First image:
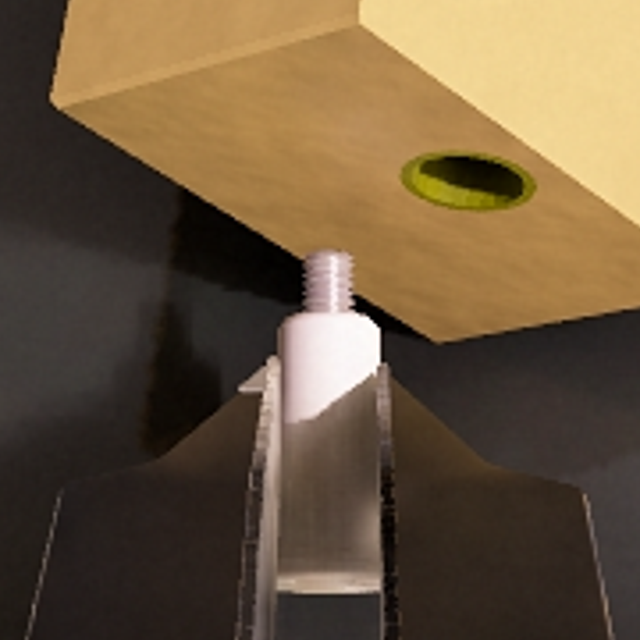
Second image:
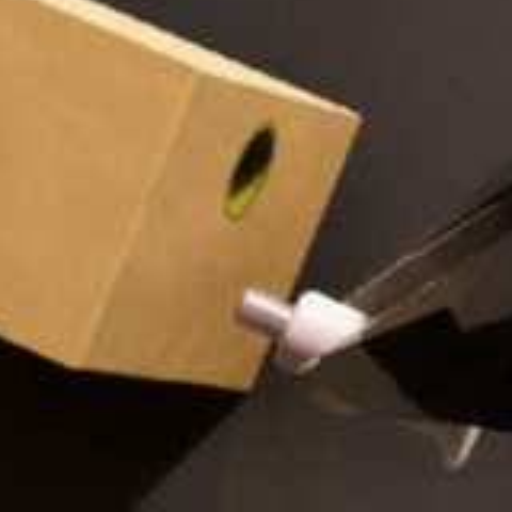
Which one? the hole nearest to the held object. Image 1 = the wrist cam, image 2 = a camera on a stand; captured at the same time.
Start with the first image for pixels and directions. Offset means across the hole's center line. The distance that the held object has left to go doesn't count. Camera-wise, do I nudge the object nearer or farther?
nearer

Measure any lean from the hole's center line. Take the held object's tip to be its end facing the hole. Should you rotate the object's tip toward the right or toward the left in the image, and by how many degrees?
Toward the right, 7°

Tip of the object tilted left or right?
Left

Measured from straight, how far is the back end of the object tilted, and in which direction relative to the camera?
11°, away from the camera
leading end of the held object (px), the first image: (328, 252)
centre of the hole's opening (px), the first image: (467, 182)
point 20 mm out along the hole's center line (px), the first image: (439, 451)
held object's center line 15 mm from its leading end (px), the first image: (328, 461)
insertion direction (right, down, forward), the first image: [0.13, -0.87, 0.48]
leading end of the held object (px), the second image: (237, 302)
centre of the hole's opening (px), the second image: (251, 170)
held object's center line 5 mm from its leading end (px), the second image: (289, 326)
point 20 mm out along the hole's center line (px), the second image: (450, 257)
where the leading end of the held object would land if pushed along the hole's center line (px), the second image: (198, 285)
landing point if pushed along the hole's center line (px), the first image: (334, 202)

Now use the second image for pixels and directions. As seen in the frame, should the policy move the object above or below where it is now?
Above

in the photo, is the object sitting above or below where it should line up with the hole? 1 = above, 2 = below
2
